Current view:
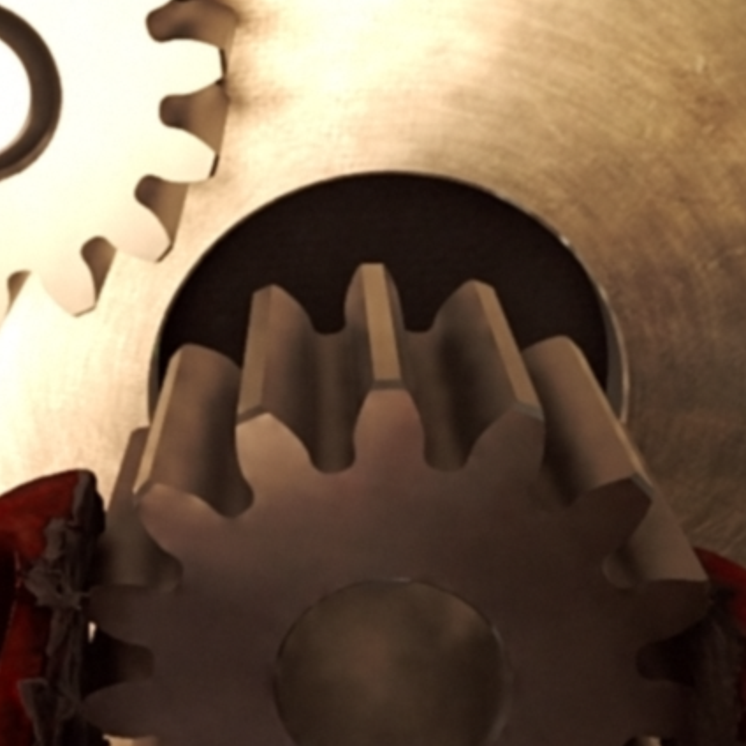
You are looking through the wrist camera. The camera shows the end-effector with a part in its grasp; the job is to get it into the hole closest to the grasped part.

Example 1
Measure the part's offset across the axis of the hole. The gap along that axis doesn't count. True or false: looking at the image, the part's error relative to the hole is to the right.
False
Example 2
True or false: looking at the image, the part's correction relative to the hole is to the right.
True
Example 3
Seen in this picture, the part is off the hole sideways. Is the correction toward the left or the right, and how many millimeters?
Toward the right, 2.4 mm
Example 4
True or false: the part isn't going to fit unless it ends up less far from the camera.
False
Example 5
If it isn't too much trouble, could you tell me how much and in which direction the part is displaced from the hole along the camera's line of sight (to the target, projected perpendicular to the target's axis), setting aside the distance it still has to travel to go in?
5.9 mm toward the camera
